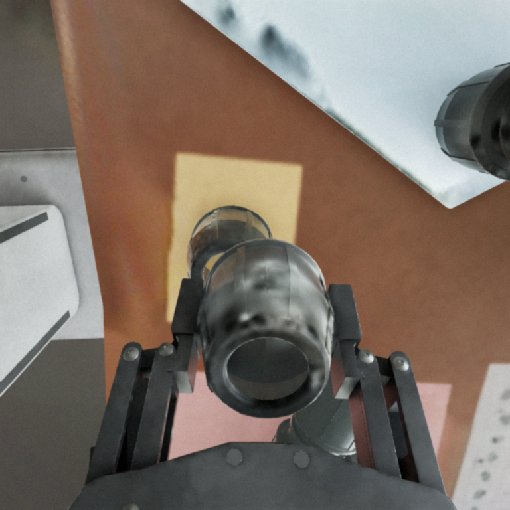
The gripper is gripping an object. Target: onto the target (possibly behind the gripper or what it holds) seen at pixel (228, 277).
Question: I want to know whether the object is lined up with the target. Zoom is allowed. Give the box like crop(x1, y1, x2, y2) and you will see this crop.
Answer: crop(170, 200, 410, 440)
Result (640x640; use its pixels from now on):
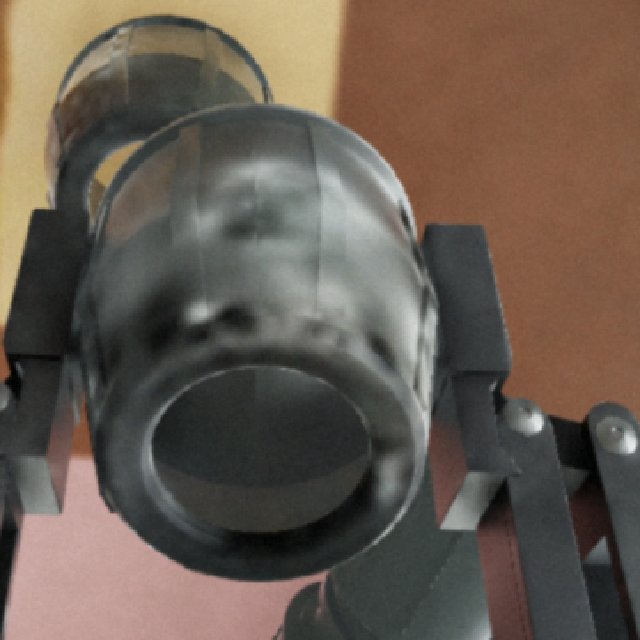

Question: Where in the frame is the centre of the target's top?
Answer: (155, 206)

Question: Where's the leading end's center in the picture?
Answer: (253, 251)

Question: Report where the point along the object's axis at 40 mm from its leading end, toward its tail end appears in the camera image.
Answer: (259, 428)

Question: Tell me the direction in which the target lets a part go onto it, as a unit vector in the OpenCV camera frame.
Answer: [-0.02, -0.34, 0.94]

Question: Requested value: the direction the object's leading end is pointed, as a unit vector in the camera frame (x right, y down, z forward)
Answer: [0.01, -0.38, 0.92]

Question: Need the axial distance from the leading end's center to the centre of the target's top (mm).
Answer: 24 mm

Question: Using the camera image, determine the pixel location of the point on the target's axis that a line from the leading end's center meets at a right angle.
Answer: (147, 269)

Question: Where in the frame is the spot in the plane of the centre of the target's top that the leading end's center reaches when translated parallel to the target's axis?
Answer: (247, 190)

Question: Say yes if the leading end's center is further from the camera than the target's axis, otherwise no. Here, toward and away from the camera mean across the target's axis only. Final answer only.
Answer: No

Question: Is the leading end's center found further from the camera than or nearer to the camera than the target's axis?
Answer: Nearer

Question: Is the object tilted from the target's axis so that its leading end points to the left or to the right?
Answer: Right

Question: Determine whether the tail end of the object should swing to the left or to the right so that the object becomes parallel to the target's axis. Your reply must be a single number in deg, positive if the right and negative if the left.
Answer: +2

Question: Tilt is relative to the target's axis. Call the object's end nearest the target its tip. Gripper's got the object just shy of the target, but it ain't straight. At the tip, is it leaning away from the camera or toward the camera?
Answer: Toward

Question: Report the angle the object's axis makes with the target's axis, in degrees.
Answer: 3°
